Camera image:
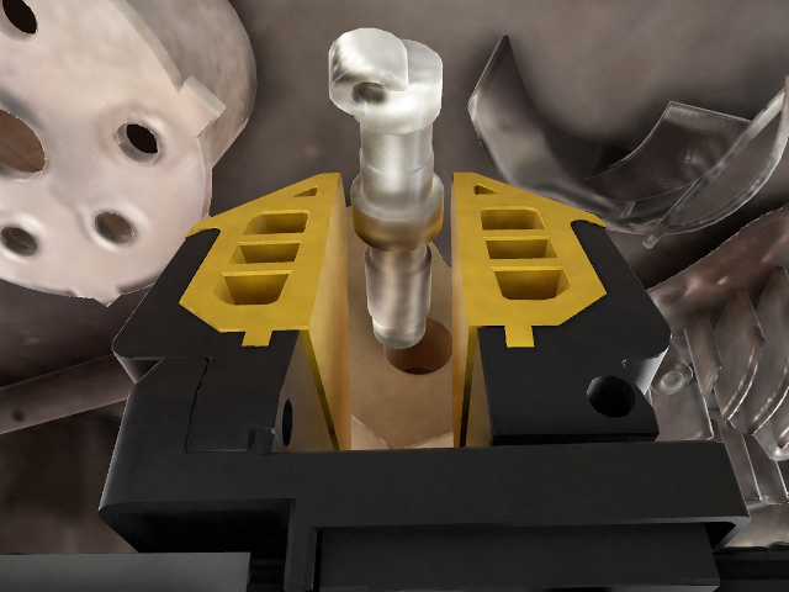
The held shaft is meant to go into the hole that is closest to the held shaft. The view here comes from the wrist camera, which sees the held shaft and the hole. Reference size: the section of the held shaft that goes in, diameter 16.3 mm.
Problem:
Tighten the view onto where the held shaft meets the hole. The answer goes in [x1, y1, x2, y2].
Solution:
[240, 80, 560, 400]
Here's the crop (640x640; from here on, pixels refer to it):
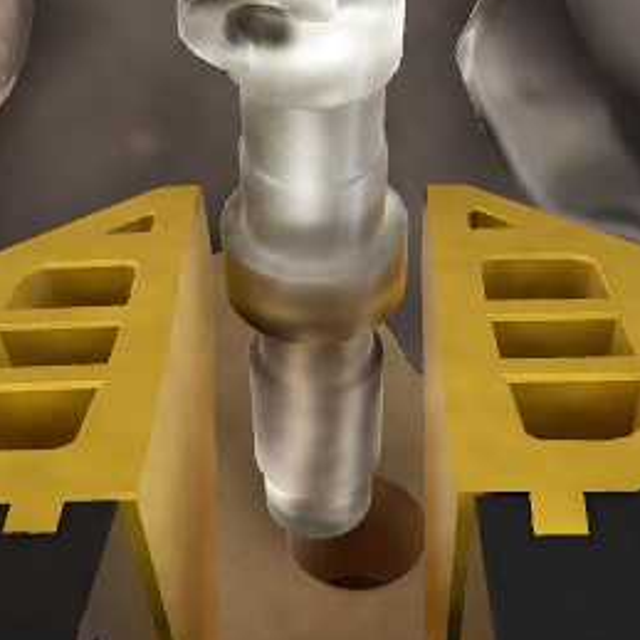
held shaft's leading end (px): (318, 498)
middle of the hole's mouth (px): (356, 529)
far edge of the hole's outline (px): (355, 473)
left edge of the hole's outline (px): (285, 529)
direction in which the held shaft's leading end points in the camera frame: [0.01, 0.64, 0.77]
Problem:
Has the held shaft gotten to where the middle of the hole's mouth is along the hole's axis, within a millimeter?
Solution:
no
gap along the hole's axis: 3.0 mm
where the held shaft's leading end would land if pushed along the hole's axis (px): (318, 512)
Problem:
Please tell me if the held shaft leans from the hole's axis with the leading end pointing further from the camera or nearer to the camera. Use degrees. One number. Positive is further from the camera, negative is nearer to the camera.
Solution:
0
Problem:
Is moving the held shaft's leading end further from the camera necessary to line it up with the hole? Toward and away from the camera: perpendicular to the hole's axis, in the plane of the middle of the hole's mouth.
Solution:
no
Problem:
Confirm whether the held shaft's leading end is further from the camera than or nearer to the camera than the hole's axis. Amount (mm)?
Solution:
further, 3.0 mm
